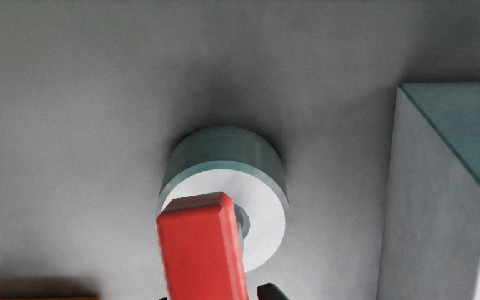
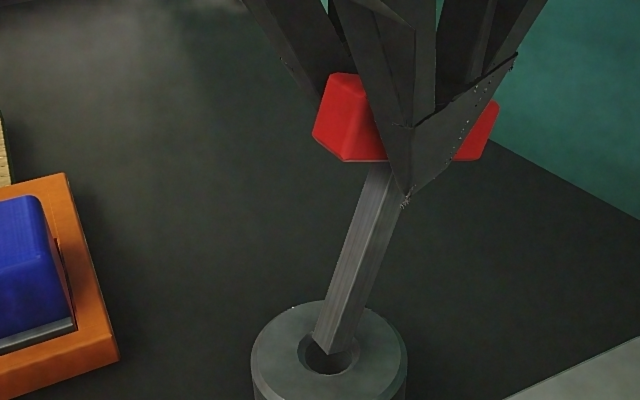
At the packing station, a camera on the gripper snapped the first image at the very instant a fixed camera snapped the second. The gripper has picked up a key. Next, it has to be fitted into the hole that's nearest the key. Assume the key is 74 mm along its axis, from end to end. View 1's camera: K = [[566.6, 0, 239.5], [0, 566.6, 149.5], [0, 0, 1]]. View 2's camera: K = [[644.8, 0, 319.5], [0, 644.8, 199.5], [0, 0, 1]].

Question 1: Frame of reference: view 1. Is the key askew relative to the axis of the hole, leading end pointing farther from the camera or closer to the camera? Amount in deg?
Farther, 20°

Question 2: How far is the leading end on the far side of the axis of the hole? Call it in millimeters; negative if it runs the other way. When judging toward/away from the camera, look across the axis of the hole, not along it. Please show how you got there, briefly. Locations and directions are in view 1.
View 1: leading end at (229, 235), hole at (222, 224)
View 2: leading end at (329, 344), hole at (328, 350)
Let g be the gap along the axis, d the offset away from view 1's camera, and s the offset to the right in view 1
s ≈ 2.3 mm
In view 1 it looks 3.3 mm out along the axis: 0.54 g + 0.84 d - 0.01 s = 3.3
In view 2 it looks 1.7 mm out along the axis: 0.66 g - 0.28 d - 0.69 s = 1.7
Solving: g = 5.2 mm, d = 0.6 mm
Answer: +0.6

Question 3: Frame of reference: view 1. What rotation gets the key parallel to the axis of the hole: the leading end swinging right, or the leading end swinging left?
Left
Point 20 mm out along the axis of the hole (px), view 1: (221, 262)
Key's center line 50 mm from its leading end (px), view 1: (218, 288)
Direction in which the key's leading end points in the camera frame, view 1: [0.03, -0.08, 1.00]
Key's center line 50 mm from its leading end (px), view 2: (388, 181)
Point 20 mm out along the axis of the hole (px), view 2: (327, 298)
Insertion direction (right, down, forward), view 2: [0.02, 0.81, 0.58]
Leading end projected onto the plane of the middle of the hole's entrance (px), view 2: (330, 357)
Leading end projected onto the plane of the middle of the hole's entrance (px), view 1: (229, 226)

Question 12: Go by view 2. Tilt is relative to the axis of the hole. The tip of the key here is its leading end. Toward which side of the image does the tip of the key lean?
Left

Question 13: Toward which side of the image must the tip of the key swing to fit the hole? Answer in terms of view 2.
Right
